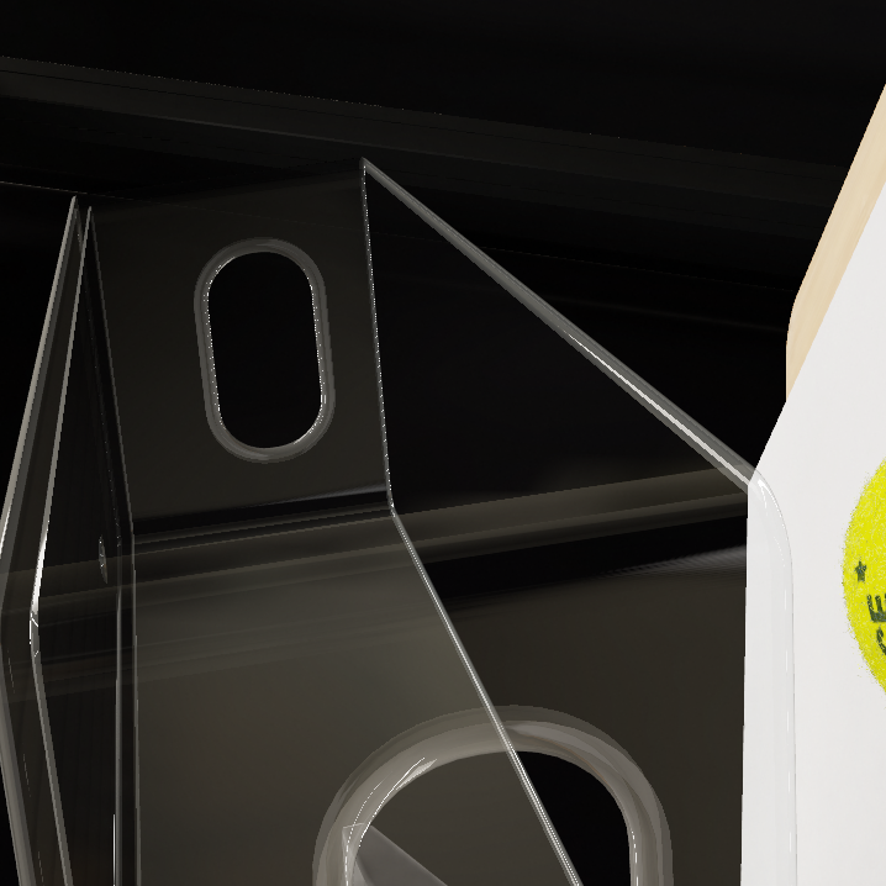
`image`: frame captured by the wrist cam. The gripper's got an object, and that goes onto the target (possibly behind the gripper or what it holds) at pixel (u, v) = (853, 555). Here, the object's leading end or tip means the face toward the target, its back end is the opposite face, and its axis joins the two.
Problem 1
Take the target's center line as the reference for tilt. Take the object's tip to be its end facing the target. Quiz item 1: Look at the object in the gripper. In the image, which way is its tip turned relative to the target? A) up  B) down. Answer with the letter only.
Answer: A
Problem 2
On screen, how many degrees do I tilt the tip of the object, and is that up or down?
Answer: 16°, down
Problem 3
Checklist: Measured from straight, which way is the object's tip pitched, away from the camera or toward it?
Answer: The tip is pitched 11° away from the camera.
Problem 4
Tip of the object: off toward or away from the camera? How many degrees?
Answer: Away, 11°
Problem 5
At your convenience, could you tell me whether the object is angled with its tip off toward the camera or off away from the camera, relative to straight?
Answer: Away
